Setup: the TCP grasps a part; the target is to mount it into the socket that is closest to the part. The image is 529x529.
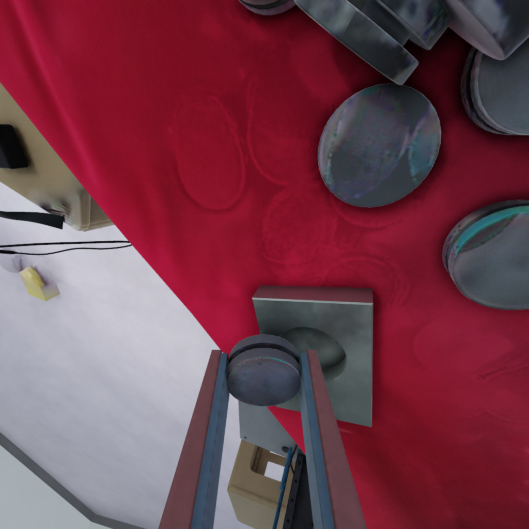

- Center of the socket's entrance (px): [309, 355]
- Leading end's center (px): [264, 359]
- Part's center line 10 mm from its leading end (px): [263, 378]
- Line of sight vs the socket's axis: 47.2 deg
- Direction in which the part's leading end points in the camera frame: [0.01, -0.48, 0.88]
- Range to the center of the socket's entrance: 12.9 cm
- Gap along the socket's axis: 9 mm
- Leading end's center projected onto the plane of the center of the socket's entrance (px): [270, 345]
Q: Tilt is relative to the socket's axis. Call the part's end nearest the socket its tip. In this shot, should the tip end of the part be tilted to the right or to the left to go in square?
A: It should be tilted to the right.
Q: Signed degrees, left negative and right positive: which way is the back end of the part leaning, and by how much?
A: +18.7°
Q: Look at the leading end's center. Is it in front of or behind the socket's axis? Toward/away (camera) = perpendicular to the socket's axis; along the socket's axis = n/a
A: Behind
